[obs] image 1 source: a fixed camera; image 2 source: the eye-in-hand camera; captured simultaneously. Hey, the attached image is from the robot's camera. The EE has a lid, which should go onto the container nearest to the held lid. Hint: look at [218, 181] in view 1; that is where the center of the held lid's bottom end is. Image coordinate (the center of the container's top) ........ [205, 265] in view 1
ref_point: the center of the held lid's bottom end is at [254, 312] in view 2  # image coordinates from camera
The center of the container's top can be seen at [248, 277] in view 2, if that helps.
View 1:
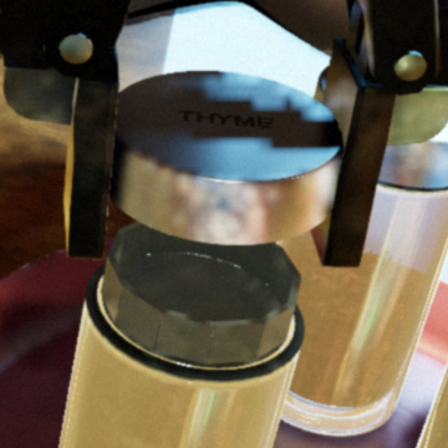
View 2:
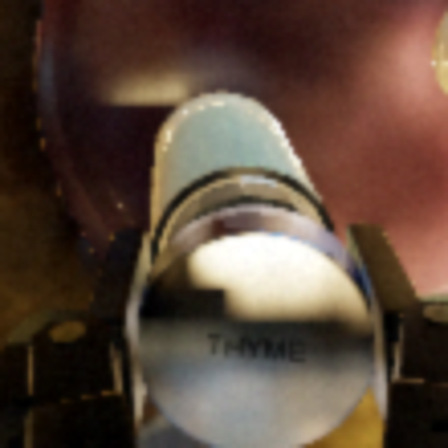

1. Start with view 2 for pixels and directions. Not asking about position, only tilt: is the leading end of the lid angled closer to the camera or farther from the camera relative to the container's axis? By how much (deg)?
2° farther

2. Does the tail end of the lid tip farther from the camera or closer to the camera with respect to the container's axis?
Closer

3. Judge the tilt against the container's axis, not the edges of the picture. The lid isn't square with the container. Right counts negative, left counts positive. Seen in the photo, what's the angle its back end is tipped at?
5°

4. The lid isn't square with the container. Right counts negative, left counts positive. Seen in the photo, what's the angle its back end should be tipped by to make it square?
-5°

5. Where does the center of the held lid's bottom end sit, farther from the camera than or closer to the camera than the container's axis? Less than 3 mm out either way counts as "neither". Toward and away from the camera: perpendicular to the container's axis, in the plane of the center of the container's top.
neither

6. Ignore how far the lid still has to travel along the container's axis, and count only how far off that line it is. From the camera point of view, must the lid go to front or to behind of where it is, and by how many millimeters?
To behind, 1.7 mm

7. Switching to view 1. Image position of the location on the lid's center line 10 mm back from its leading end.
[224, 133]

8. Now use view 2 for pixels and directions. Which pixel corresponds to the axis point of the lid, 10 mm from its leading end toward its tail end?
[255, 339]

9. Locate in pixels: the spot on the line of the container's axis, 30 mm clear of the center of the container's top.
[266, 354]

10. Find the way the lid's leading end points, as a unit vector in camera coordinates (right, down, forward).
[0.03, -0.19, 0.98]

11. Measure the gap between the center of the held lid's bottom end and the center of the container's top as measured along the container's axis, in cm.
1.78

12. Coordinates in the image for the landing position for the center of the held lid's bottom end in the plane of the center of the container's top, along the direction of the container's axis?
[244, 271]

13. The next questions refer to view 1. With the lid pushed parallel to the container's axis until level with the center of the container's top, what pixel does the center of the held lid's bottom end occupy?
[200, 260]
